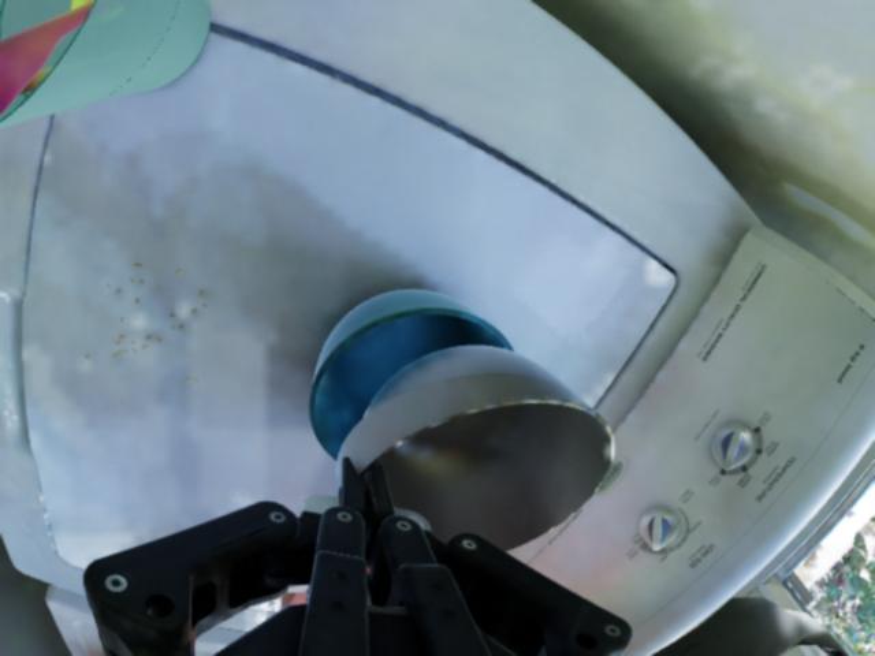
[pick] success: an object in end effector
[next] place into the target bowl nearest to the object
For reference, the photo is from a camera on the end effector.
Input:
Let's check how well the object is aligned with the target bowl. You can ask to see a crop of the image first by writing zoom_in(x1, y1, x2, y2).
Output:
zoom_in(200, 186, 670, 656)
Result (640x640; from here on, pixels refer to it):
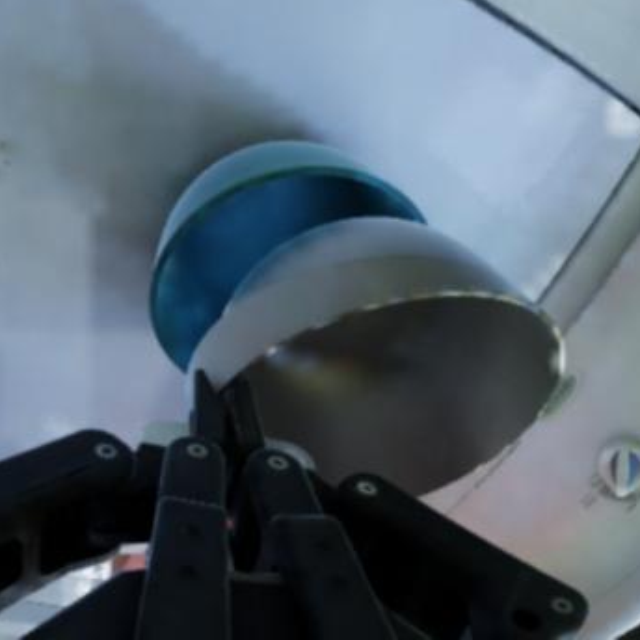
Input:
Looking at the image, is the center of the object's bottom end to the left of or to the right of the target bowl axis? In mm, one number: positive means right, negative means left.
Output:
16.4
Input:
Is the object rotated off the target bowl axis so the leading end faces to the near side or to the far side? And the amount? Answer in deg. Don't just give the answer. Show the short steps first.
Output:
If it were straight, the object would be seen about 43° from end-on
It's seen about 47° from end-on
Its tail end leans 47 - 43 = 4° to the far side, so its leading end points to the near side
Answer: near side, 4 degrees
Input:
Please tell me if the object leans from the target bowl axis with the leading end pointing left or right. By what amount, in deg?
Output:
right, 4 degrees
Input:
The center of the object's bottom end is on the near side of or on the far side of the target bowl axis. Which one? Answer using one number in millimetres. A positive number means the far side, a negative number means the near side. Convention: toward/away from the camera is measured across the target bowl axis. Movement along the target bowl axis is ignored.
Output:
-8.5
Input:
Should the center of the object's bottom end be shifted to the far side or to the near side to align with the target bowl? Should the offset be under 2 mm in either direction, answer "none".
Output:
far side
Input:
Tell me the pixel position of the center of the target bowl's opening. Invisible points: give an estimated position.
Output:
(299, 300)
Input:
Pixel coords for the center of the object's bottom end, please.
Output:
(343, 294)
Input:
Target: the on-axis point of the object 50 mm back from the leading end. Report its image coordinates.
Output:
(381, 403)
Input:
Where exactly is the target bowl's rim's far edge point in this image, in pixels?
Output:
(335, 383)
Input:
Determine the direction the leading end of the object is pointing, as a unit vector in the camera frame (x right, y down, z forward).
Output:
[-0.21, -0.56, 0.80]
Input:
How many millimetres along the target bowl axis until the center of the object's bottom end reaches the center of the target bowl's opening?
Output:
15.0 mm
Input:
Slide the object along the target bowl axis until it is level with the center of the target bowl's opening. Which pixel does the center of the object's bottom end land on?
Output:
(332, 270)
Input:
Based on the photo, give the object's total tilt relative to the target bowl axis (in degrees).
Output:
5 degrees
